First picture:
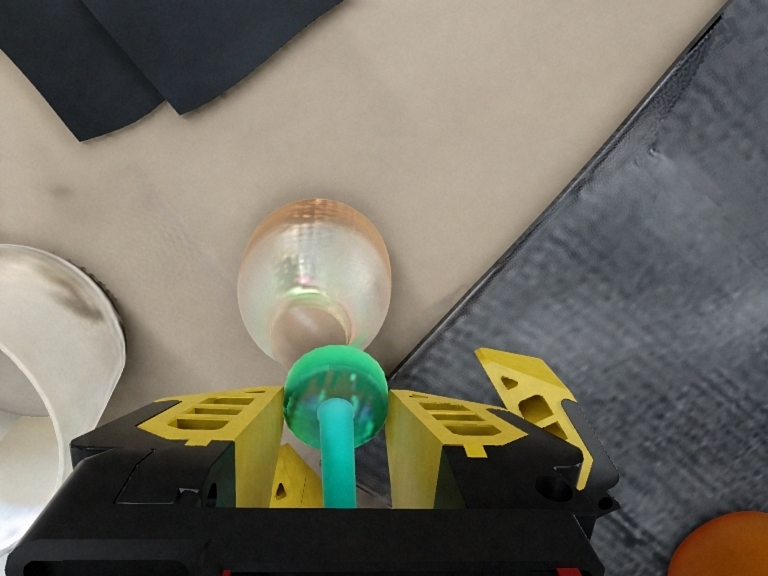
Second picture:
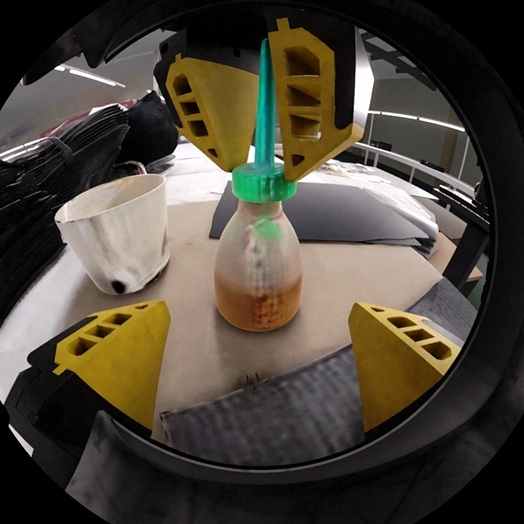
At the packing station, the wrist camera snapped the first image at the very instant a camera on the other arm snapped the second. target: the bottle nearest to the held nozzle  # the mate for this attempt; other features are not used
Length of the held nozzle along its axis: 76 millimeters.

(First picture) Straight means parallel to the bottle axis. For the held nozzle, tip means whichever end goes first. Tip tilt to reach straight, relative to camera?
4° away from the camera.

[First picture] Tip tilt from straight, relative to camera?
4° toward the camera.

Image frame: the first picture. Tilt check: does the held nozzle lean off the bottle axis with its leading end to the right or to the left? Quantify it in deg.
1° right

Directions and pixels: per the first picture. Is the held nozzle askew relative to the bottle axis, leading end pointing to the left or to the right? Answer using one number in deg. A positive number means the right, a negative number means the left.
1

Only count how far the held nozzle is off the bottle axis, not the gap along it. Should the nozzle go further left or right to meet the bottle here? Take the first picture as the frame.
left

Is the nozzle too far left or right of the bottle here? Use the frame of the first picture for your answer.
right

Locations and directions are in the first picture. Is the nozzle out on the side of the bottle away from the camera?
Yes

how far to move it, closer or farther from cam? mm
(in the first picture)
closer, 11.6 mm
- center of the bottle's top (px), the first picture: (309, 342)
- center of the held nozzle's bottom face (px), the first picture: (336, 387)
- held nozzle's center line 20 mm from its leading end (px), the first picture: (335, 429)
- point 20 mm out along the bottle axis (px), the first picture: (306, 372)
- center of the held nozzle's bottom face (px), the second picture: (264, 190)
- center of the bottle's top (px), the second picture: (260, 197)
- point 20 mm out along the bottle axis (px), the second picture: (261, 163)
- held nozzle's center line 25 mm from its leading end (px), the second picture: (263, 142)
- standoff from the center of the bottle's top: 8.6 mm
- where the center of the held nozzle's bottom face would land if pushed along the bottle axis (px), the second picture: (263, 206)
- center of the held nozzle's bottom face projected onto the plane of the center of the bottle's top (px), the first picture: (336, 374)

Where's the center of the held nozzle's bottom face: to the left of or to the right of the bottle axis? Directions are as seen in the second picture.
right

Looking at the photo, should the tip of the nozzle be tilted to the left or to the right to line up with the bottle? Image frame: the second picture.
To the left.

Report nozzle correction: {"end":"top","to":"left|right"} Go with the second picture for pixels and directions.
{"end":"top","to":"right"}
